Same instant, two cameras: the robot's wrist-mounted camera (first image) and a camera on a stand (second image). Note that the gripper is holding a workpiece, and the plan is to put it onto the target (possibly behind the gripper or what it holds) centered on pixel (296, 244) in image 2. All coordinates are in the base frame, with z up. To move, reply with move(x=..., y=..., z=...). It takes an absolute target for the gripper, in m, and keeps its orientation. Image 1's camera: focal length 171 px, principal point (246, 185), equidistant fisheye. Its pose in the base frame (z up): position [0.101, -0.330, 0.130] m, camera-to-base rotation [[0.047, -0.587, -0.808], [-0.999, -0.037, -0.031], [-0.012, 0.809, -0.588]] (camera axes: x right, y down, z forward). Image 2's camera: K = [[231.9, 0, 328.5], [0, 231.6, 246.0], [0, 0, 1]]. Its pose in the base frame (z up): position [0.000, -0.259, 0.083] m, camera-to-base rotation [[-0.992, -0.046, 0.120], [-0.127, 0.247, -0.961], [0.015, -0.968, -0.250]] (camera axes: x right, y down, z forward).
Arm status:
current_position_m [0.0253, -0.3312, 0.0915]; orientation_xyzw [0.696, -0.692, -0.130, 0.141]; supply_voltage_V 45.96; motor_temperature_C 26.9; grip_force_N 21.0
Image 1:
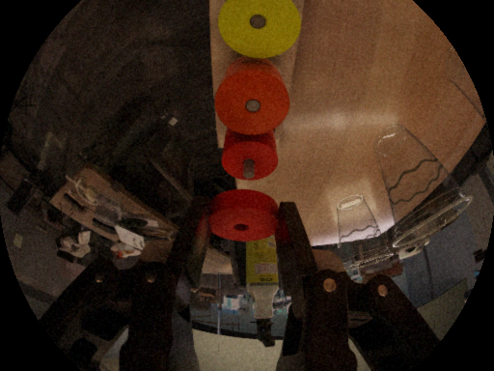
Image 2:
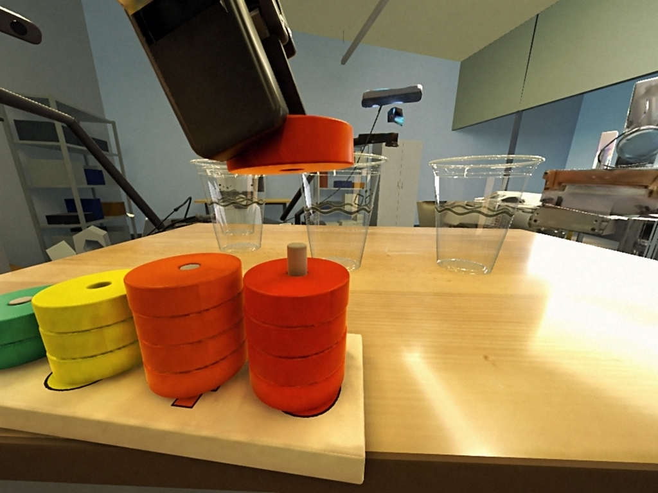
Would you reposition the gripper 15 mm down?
move(x=0.0253, y=-0.3312, z=0.0765)
